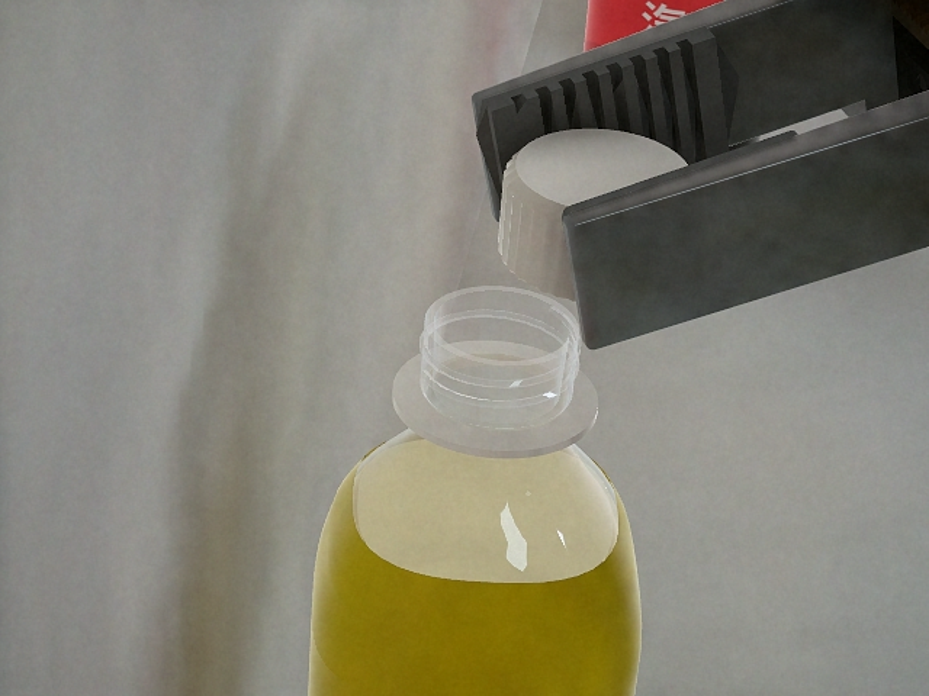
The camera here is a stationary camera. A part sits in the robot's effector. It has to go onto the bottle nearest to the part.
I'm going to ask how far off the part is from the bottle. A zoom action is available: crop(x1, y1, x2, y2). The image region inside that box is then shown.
crop(360, 130, 840, 610)
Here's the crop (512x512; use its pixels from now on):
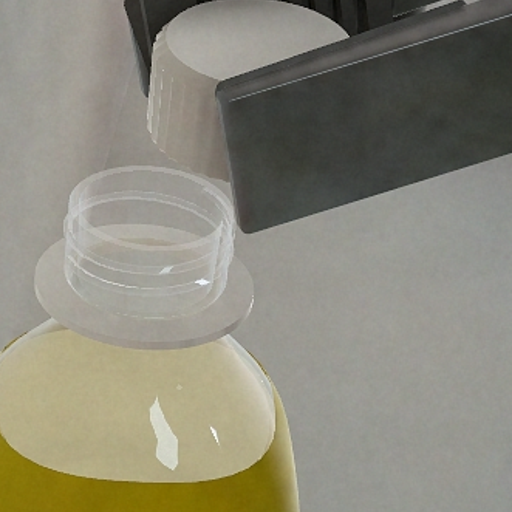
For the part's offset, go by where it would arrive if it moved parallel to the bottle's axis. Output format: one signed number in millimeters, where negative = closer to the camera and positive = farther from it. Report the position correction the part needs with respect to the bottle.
10.4
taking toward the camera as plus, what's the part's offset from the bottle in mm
+10.4 mm
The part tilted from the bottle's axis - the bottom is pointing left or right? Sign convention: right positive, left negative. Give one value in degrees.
0
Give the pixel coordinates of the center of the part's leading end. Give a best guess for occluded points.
(250, 133)
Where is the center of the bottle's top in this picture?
(151, 207)
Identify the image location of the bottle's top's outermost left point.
(68, 199)
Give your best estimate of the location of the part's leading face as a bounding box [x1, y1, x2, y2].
[146, 83, 353, 187]
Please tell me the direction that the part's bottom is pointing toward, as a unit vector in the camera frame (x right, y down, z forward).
[-0.06, 0.85, 0.52]
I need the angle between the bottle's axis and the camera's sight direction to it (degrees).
59
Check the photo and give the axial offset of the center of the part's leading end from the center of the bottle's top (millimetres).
20.3
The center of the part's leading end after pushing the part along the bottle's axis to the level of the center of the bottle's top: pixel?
(237, 251)
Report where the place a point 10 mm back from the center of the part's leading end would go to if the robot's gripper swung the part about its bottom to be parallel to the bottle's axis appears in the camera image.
(256, 73)
